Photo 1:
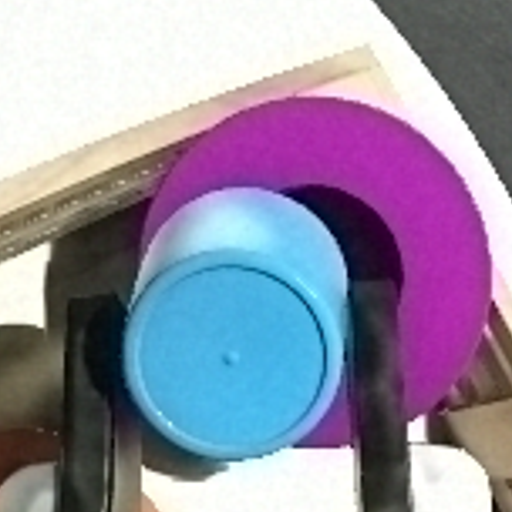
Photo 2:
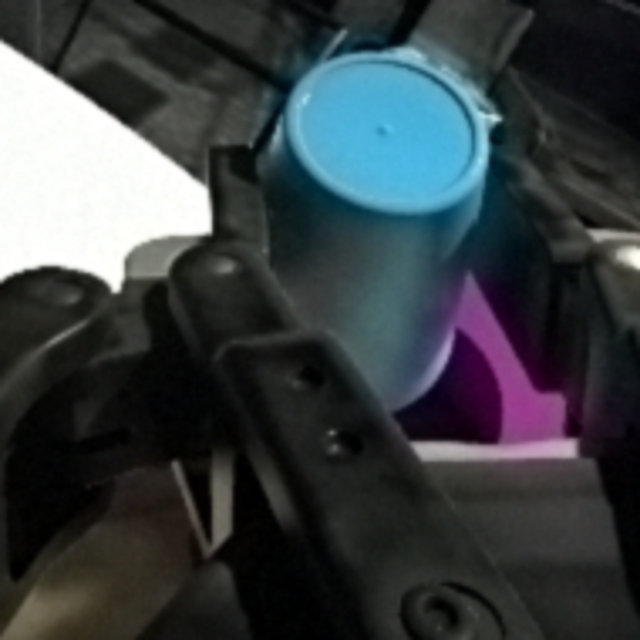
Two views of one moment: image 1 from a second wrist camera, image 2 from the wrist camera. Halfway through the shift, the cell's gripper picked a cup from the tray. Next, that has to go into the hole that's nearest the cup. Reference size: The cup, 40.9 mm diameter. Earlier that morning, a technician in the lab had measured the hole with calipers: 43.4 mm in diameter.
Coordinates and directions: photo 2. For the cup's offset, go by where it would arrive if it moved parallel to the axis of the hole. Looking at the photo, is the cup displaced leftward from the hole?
Yes
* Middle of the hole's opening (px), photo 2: (391, 399)
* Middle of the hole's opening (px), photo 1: (310, 276)
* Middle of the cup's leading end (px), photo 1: (243, 291)
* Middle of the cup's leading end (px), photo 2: (339, 309)
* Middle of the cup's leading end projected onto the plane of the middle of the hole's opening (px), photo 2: (346, 398)
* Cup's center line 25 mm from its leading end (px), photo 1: (238, 317)

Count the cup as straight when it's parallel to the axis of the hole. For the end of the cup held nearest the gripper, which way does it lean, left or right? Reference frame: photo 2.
right

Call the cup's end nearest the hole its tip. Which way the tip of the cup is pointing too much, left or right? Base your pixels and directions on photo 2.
It points too much to the left.

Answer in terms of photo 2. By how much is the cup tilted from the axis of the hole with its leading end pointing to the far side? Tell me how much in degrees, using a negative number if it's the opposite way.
+2

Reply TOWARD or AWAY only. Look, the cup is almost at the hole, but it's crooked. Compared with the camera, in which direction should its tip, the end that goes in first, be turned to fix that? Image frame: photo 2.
TOWARD
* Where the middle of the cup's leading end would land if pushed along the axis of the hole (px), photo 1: (271, 274)
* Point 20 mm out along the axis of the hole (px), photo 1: (299, 286)
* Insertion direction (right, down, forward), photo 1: [0.12, -0.16, 0.98]
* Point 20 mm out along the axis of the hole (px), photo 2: (391, 347)
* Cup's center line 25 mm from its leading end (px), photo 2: (358, 234)

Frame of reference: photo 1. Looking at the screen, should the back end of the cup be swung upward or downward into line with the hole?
upward
